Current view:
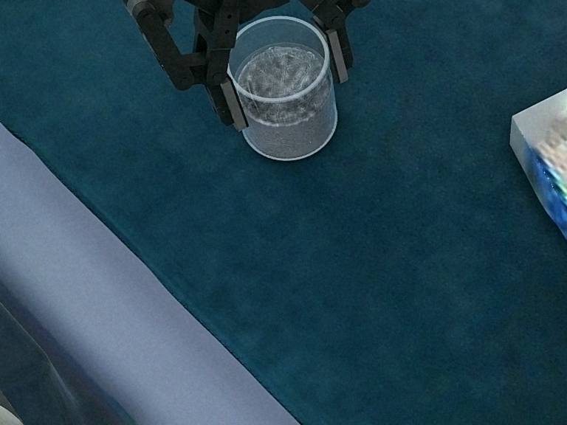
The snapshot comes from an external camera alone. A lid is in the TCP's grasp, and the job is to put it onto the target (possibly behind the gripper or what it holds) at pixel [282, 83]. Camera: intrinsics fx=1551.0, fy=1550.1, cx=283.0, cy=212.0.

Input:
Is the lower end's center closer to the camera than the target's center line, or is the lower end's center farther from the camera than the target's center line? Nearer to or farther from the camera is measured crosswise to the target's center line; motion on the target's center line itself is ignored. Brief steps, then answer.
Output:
Lower end at (277, 65), target at (282, 83)
Gap along the axis ≈ 15.3 mm
Pushed straight on, it lands at (280, 79)
Its miss has a component of 3.6 px farther from the camera
Scale that way ≈ 1.45 px/mm
Offset = 3.6 / 1.45 = 2.5 mm
Answer: Farther
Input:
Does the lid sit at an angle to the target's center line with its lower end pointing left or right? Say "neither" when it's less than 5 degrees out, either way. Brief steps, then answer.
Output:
Lower end at (277, 65)
10 mm back along its center line: (276, 55)
If it were straight, that would be at (276, 55)
The difference has a component of 0.1 px right
At about 1.78 px/mm, that's 0.1 / 1.78 = 0.1 mm
Its rear end leans asin(0.1 / 10) = 1° that way, so its lower end points left
Answer: neither
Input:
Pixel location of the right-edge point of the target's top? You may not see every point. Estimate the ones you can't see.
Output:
(332, 73)
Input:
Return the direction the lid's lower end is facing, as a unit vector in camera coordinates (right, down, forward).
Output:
[0.09, 0.49, 0.87]
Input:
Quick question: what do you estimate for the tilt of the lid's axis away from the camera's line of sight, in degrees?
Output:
35
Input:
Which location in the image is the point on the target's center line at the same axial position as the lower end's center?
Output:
(279, 68)
